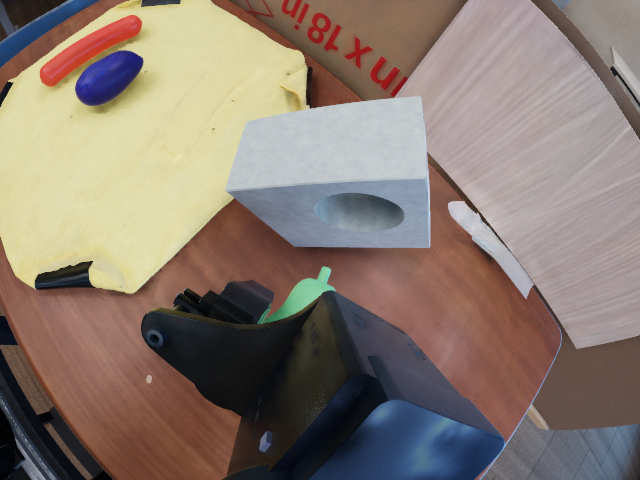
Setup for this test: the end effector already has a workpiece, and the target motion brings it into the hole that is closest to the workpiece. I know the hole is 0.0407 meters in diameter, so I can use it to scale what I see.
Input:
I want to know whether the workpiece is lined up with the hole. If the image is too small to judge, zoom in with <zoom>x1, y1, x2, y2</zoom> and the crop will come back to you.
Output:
<zoom>200, 120, 430, 350</zoom>
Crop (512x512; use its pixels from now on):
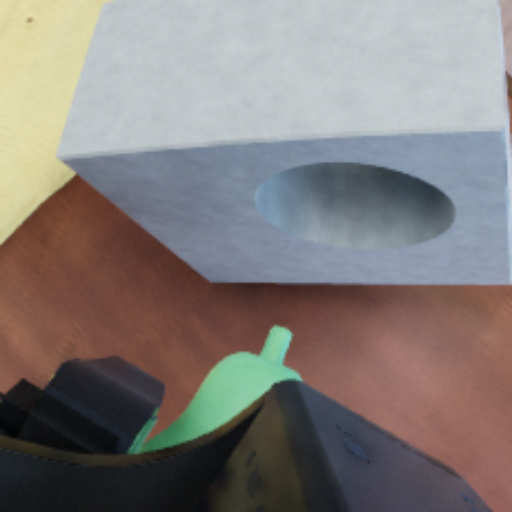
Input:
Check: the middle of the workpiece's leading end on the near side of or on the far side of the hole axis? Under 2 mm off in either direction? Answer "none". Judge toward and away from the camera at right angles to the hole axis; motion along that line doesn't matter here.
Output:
far side
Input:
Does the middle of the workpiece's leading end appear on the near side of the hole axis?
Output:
no
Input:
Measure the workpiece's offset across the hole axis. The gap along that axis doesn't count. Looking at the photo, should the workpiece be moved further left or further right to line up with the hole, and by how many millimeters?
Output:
Further right, 11.4 mm
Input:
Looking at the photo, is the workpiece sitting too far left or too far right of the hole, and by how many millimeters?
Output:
Too far left, 11.4 mm
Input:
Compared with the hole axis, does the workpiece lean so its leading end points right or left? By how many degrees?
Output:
right, 14°
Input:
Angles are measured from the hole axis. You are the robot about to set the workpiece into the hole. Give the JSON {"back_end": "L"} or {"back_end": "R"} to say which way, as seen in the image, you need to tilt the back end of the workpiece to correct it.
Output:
{"back_end": "R"}
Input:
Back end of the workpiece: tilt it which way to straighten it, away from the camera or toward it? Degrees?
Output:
Toward the camera, 6°
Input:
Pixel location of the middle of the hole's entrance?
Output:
(354, 211)
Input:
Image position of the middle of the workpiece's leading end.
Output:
(283, 328)
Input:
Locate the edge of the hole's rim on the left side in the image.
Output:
(253, 200)
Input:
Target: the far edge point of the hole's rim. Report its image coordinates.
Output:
(346, 247)
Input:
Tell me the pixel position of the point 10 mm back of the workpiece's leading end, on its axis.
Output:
(264, 376)
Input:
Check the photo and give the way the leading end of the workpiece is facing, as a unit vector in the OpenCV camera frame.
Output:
[0.37, -0.91, 0.20]
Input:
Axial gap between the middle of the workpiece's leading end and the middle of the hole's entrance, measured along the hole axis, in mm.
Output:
24.4 mm
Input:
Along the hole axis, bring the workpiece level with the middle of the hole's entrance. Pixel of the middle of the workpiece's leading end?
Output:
(297, 214)
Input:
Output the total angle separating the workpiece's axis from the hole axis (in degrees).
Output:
15°
